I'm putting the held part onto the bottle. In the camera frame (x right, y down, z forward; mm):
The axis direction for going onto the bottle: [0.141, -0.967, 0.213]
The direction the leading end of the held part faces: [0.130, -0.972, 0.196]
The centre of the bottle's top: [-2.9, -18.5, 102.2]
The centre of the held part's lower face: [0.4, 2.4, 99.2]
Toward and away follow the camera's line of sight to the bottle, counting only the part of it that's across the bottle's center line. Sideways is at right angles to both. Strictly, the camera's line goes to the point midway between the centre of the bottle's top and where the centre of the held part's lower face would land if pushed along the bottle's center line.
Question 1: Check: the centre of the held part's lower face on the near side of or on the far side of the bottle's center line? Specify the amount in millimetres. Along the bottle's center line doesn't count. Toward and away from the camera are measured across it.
1.3 mm to the far side
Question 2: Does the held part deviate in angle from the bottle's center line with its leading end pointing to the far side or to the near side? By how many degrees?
1° to the near side
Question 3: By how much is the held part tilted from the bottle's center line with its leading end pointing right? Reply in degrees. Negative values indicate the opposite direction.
-1
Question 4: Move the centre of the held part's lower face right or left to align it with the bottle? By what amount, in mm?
6.3 mm left
